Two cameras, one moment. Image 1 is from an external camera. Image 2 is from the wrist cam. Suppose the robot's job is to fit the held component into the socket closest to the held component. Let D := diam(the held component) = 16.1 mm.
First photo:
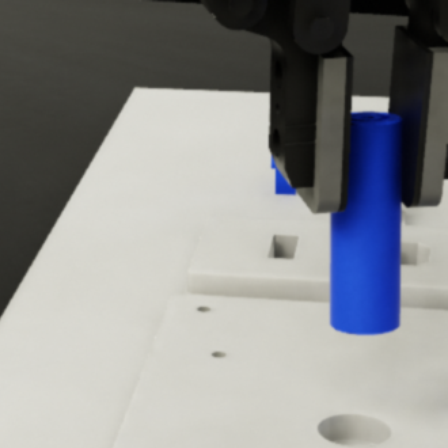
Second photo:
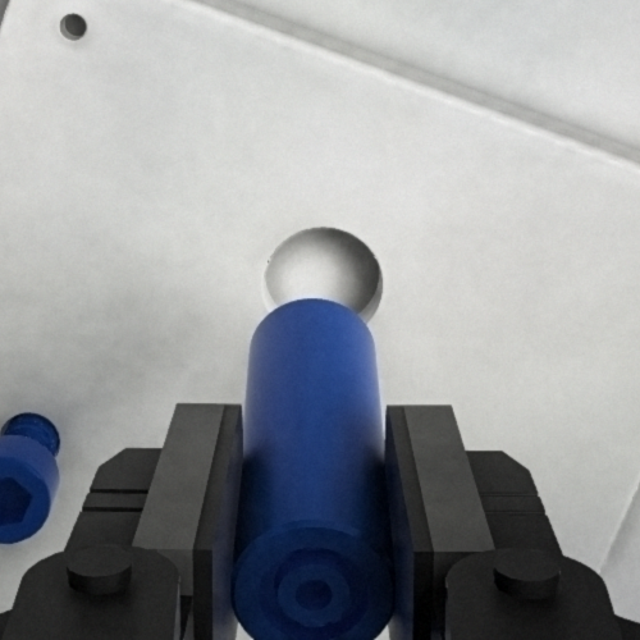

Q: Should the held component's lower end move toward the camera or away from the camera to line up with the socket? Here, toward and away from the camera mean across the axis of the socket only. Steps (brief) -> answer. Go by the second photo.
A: The second photo: leading end at (312, 353), socket at (322, 285)
The first photo: leading end at (364, 326), socket at (354, 429)
Let g be the gap along the axis, d the offset away from the second photo's camera, and s the offset to the right in the second photo
s ≈ -1.6 mm
In the second photo it looks 8.6 mm out along the axis: 0.3 g + 0.95 d + 0.01 s = 8.6
In the first photo it looks 24.2 mm out along the axis: 0.9 g + 0.42 d - 0.15 s = 24.2
Solving: g = 26.3 mm, d = 0.8 mm
=> Toward

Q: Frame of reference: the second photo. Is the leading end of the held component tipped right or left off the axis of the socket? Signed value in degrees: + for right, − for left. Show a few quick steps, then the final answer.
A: Leading end at (312, 353)
30 mm back along its center line: (313, 483)
If it were straight, that would be at (313, 450)
The difference has a component of 1.7 px left
At about 9.33 px/mm, that's 1.7 / 9.33 = 0.2 mm
Its tail end leans asin(0.2 / 30) = 0° that way
=> 0

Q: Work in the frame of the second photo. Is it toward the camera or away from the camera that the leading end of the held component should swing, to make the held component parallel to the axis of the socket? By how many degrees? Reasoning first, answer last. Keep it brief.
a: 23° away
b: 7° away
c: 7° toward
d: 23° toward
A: If it were straight, the held component would be seen about 20° from end-on
It's seen about 27° from end-on
Its tail end leans 27 - 20 = 7° away from the camera, so its leading end points toward the camera
=> b
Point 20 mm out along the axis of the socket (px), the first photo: (358, 352)
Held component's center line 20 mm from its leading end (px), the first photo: (365, 242)
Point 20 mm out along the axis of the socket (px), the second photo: (324, 330)
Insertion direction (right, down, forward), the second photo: [0.00, -0.20, 0.98]
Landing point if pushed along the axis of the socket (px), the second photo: (311, 291)
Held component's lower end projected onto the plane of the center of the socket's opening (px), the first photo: (360, 427)

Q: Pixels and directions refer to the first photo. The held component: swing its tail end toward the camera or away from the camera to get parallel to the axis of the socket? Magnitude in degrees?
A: 7° toward

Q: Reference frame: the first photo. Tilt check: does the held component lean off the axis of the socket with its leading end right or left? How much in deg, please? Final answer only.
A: 2° right

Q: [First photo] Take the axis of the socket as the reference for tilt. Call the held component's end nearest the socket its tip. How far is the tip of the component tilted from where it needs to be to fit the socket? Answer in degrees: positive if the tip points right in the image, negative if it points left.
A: +2°
